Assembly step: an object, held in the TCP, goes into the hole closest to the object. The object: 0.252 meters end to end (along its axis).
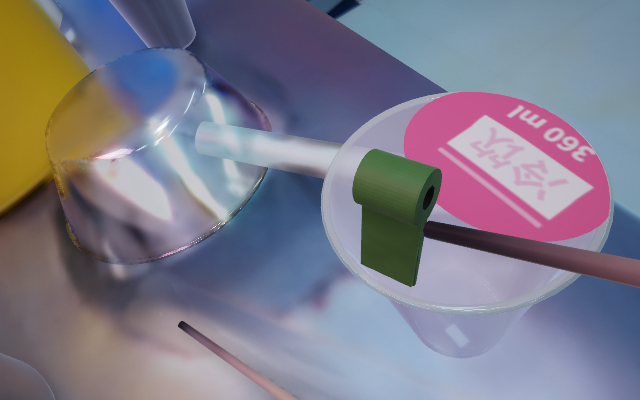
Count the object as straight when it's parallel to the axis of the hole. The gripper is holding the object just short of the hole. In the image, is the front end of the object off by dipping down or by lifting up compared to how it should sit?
down
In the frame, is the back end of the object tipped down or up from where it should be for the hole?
up
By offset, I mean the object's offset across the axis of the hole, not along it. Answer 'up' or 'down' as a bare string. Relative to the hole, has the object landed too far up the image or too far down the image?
down
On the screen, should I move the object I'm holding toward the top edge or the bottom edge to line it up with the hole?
top
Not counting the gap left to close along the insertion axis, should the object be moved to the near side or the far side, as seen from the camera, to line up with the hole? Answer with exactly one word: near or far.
far
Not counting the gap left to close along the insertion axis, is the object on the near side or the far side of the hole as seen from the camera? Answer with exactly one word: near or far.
near
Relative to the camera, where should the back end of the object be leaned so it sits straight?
Away from the camera
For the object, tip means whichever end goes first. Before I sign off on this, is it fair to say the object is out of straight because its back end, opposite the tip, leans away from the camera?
No
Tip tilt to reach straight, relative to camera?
17° toward the camera.
